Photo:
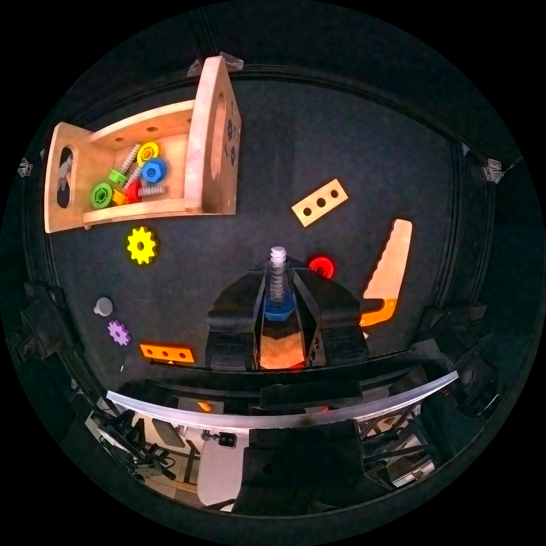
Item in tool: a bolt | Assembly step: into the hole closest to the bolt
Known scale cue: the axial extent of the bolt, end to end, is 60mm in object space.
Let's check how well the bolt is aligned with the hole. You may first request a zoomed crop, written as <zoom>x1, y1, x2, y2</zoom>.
<zoom>190, 220, 340, 370</zoom>
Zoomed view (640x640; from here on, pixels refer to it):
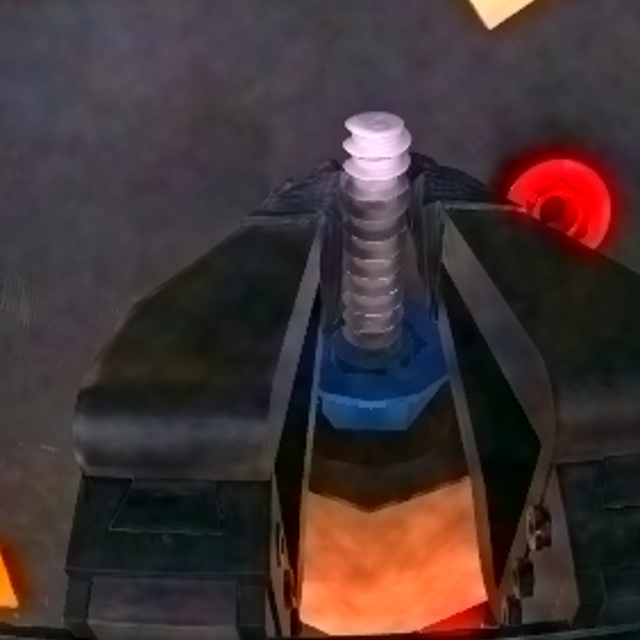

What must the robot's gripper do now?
Tilt the bolt's back end 13.0° further from the camera, pivoting on its leading end. Shift the bolt 3.0 mm further from the camera. Then slide it straight in.

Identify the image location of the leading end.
(371, 390)

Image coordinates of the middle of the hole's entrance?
(370, 420)

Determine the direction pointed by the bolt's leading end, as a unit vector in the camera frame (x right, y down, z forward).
[-0.01, 0.86, 0.51]

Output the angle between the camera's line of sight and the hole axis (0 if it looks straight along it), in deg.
58.7

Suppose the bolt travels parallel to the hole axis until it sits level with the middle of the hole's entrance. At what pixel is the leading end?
(370, 427)
